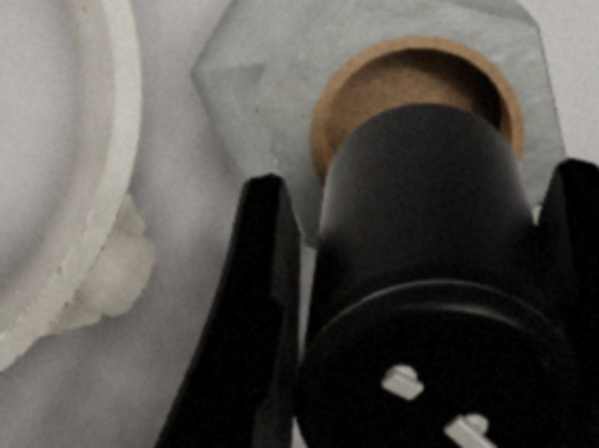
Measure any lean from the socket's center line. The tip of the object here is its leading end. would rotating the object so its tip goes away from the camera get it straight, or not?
yes

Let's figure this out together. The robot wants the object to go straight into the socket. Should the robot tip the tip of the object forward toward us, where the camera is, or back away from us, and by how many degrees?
Back away from us, 7 degrees.

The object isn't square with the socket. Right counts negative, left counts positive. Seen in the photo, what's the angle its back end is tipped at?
4°

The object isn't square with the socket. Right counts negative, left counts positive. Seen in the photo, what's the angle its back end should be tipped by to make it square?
-4°

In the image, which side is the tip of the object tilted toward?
Right
